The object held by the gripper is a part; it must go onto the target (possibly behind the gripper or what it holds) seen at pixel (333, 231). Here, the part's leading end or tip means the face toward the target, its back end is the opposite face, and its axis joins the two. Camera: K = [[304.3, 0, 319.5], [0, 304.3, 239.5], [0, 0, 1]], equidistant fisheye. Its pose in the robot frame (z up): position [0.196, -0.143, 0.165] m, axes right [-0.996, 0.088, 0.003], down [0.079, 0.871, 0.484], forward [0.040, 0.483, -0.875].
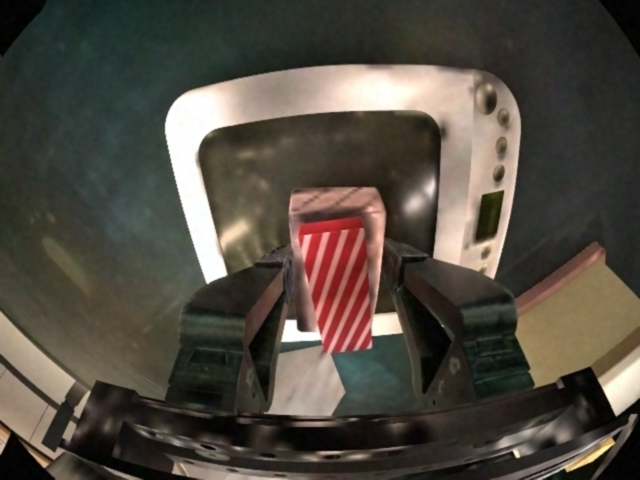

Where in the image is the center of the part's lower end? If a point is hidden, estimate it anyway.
(334,253)
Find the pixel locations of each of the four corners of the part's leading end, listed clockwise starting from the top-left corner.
(291,186), (380,186), (366,303), (298,304)
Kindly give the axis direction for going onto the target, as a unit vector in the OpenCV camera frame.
[0.00, -0.48, 0.87]
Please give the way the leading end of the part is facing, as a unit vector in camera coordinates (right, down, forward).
[-0.01, -0.57, 0.82]
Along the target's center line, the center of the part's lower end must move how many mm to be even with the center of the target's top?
8.6 mm
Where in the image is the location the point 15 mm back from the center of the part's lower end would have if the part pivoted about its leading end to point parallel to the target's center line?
(336,271)
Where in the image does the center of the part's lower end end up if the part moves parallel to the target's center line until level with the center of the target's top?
(333,244)
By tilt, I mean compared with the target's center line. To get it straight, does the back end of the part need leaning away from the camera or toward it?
Toward the camera
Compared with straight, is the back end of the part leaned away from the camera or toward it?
Away from the camera
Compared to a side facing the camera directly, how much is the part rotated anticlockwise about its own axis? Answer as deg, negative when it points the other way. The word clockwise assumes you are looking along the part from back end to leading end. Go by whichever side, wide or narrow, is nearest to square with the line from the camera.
-5
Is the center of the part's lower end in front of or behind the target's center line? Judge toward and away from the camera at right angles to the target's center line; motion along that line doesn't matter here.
behind
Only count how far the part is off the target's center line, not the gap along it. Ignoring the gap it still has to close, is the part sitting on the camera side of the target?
No
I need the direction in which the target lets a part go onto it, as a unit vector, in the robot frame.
[0.00, 0.00, -1.00]
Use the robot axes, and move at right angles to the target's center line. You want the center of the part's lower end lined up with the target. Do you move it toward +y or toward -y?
-y
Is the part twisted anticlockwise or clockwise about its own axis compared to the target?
clockwise
